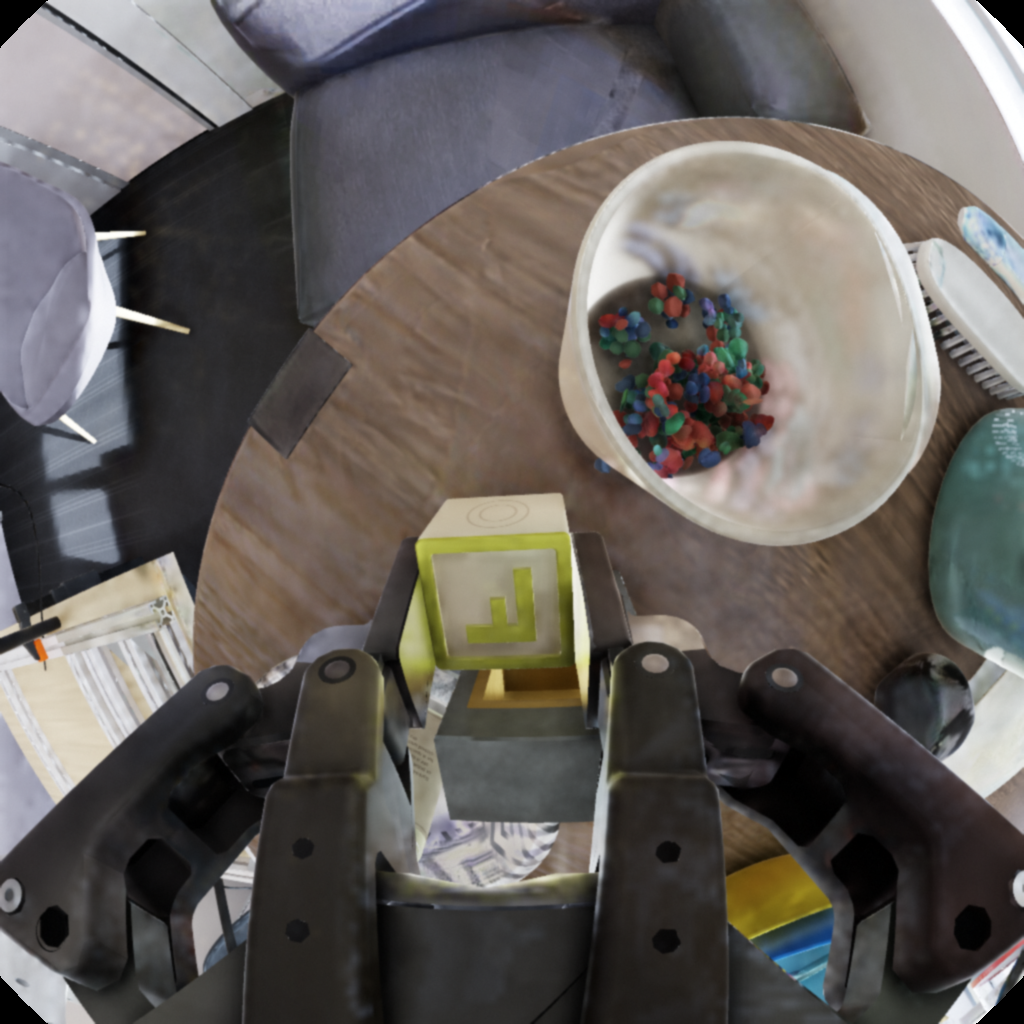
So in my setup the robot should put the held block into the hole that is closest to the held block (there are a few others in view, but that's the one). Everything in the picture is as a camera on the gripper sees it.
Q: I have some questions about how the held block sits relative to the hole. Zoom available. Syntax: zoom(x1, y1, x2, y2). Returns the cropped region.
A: zoom(320, 400, 730, 810)
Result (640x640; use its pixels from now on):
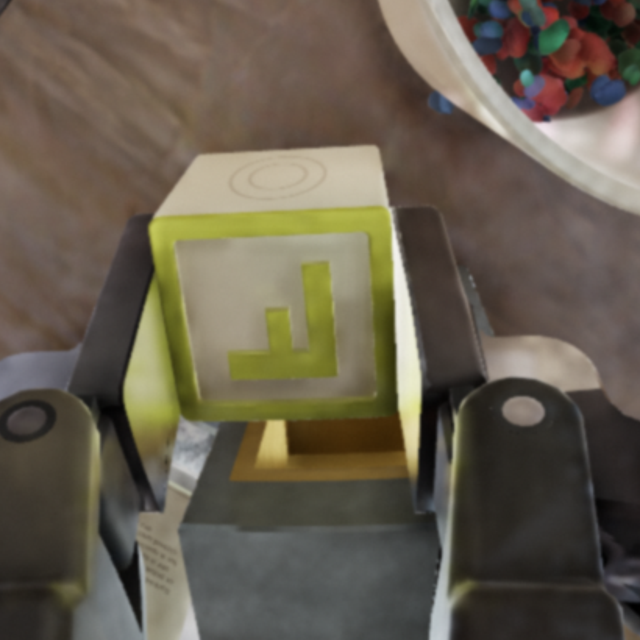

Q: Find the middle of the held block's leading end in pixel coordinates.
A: (295, 361)

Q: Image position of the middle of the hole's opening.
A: (361, 413)

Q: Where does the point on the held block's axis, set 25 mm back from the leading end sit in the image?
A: (283, 203)

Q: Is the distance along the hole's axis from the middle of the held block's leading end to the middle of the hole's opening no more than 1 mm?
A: No

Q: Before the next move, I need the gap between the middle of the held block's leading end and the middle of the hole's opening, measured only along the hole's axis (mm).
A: 11.4 mm

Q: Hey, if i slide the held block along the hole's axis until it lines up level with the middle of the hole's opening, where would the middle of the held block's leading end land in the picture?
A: (301, 427)

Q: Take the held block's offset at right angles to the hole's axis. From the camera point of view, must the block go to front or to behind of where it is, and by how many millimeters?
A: To behind, 3.4 mm

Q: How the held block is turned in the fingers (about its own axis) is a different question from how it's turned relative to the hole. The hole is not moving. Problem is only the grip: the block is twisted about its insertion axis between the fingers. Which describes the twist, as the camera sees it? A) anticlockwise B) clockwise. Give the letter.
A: B

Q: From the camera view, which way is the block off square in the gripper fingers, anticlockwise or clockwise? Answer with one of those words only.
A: clockwise

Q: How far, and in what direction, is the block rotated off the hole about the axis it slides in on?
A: 2 degrees counterclockwise

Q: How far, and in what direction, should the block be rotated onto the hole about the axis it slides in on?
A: 2 degrees clockwise

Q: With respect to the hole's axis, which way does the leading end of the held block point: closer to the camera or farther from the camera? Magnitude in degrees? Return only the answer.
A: Farther, 6°

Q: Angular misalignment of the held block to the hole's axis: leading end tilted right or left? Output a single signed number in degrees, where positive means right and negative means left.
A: 0
